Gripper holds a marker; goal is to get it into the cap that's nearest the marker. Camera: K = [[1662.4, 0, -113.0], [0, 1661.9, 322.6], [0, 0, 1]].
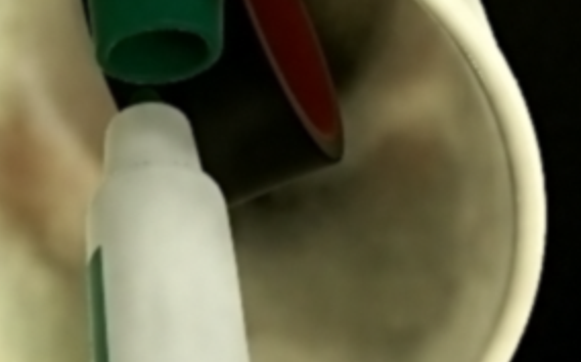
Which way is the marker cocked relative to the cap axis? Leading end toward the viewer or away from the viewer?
Away
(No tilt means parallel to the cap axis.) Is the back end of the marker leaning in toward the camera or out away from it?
toward
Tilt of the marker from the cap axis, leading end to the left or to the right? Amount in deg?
Left, 3 deg
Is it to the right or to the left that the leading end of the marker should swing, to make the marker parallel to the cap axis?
Right
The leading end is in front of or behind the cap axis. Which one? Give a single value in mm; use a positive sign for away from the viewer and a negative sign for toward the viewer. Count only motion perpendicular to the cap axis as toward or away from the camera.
4
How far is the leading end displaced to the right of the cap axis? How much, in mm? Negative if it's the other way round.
-2
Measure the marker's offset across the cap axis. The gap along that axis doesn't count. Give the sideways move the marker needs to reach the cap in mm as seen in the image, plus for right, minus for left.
+2 mm
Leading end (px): [144, 95]
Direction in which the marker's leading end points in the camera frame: [0.04, -0.76, 0.64]
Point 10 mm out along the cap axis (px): [160, 123]
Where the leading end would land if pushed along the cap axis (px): [144, 70]
